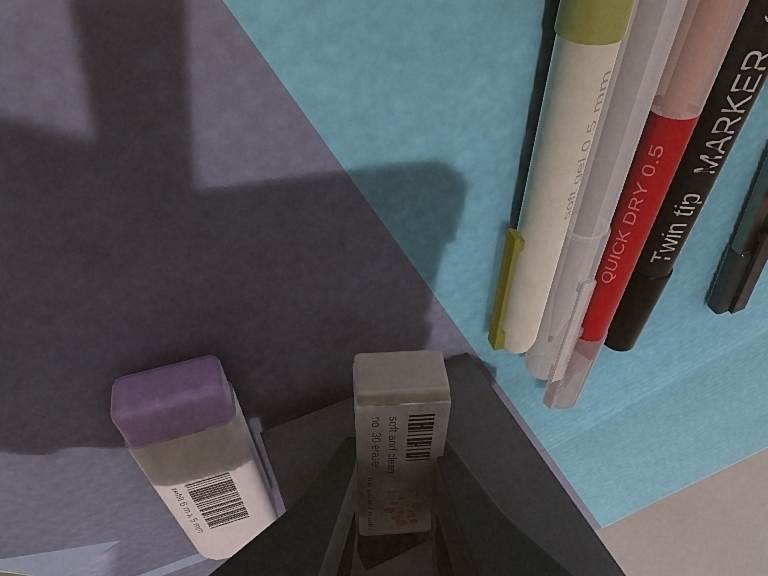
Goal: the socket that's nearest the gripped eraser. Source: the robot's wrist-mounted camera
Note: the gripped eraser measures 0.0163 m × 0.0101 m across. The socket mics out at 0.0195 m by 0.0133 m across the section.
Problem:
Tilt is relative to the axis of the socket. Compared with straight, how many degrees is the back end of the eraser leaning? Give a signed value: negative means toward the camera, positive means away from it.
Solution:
+5°
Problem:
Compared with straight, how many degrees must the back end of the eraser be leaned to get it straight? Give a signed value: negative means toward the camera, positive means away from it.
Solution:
-5°
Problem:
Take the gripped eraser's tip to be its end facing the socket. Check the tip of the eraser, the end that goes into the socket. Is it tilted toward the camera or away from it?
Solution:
Toward the camera
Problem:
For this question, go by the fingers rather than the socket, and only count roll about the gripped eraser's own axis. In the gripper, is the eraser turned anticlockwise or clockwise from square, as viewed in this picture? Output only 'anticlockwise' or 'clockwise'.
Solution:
anticlockwise
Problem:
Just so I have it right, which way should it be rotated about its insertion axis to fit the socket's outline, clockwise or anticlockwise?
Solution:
Anticlockwise
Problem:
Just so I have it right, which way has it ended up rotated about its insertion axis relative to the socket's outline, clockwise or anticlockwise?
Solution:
Clockwise
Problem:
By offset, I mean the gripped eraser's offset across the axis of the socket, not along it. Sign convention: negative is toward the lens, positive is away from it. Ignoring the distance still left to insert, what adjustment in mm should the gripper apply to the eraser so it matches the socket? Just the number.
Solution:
-1.6
